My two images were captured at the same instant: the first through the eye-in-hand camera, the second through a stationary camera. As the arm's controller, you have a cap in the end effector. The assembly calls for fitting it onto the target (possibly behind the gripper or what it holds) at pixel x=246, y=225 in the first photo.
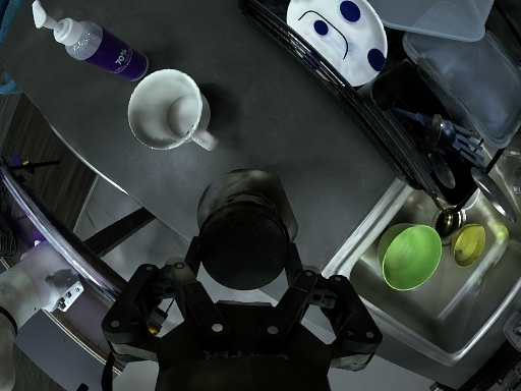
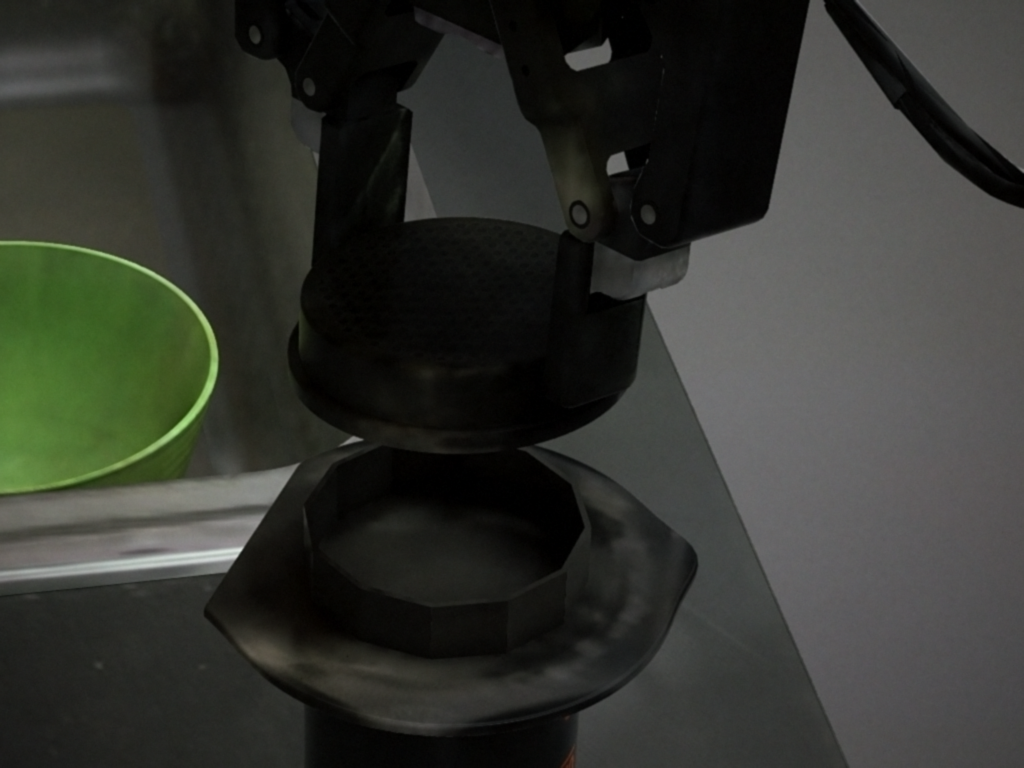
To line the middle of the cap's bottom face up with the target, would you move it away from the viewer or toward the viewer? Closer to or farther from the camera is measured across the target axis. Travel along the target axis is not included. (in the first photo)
Toward

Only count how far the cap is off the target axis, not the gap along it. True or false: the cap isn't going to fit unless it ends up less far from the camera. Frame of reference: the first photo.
True

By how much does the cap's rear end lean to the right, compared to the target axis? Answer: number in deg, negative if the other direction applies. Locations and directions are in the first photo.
4.8

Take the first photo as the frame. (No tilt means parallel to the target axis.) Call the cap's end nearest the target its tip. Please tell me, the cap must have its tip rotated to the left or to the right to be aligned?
To the right.
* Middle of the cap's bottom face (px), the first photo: [243, 244]
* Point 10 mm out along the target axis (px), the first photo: [245, 228]
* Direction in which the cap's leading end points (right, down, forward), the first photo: [-0.06, -0.22, 0.97]
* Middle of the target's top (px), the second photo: [447, 516]
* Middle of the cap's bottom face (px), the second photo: [461, 363]
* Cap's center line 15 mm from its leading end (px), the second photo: [460, 302]
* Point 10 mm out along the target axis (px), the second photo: [448, 479]
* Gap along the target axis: 38.7 mm
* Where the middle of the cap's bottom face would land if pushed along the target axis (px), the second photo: [457, 507]
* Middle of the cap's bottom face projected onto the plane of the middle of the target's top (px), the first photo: [247, 229]

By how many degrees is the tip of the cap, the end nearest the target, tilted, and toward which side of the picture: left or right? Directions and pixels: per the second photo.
2.5° to the right
